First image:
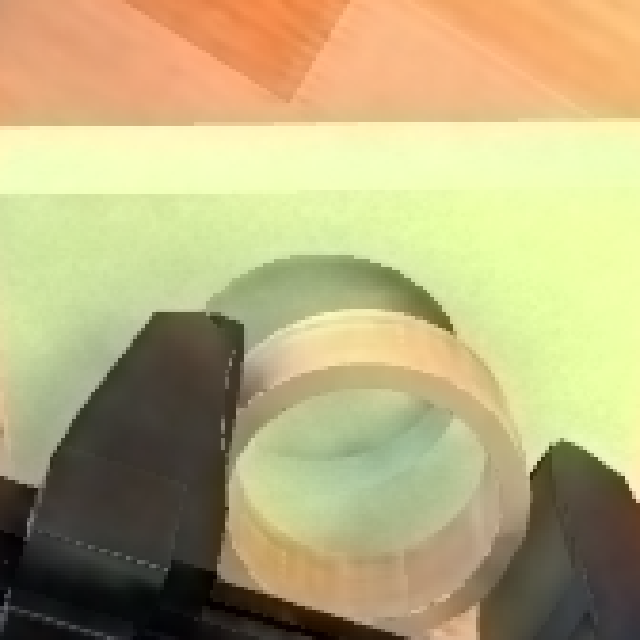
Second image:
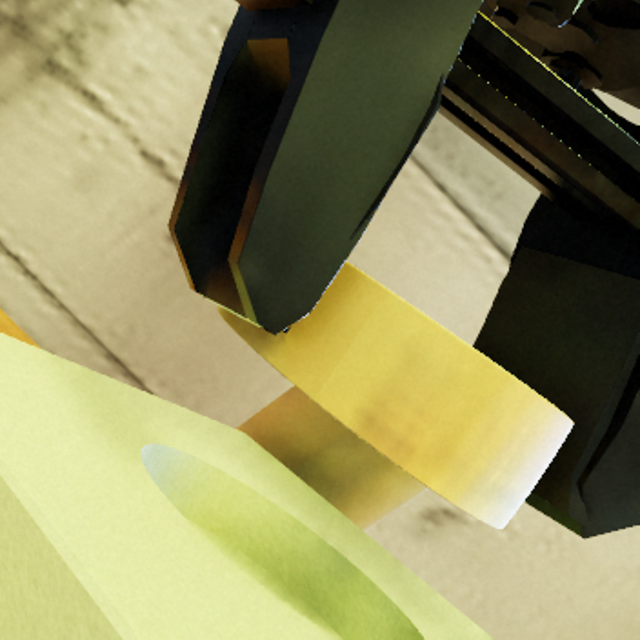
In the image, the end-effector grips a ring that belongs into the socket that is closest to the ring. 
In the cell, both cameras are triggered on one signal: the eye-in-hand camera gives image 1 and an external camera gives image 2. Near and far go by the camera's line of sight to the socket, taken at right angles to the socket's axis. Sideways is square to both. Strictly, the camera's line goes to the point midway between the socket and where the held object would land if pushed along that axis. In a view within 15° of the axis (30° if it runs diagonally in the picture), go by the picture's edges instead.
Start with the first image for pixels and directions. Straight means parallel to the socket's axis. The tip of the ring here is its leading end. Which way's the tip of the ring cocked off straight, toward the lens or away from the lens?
Away
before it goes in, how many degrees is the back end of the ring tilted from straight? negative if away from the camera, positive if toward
+6°
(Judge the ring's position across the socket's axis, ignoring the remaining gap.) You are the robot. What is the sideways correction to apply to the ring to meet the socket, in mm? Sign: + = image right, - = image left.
-4.8 mm
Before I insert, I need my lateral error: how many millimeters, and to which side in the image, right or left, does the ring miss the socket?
4.8 mm, right
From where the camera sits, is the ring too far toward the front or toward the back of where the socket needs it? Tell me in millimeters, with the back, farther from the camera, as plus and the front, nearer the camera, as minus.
-2.0 mm
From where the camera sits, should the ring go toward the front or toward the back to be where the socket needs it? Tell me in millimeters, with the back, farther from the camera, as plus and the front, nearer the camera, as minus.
+2.0 mm
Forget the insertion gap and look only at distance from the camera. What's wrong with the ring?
Too close to the camera.
